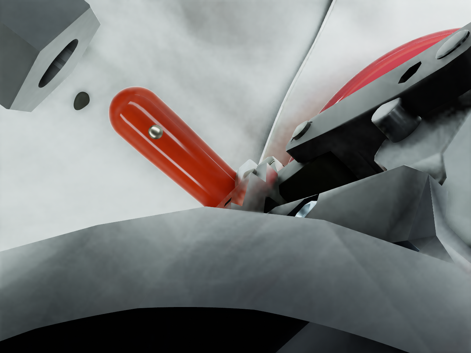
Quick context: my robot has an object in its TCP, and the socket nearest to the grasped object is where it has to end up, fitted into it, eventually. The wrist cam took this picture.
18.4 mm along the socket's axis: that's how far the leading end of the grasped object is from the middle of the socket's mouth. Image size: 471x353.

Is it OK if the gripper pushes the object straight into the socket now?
Not yet. Tilt the object's back end 4° up in the image and 6° towards the camera, pivoting on its leading end. Move the object 3 mm down in the image and 2 mm towards the camera. Then slide it straight in.
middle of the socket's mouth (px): x=58, y=63
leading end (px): x=115, y=94
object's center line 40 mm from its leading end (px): x=207, y=177
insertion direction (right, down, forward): [-0.77, -0.61, -0.19]
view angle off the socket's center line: 76°
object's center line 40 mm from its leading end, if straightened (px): x=214, y=172
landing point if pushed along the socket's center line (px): x=66, y=56
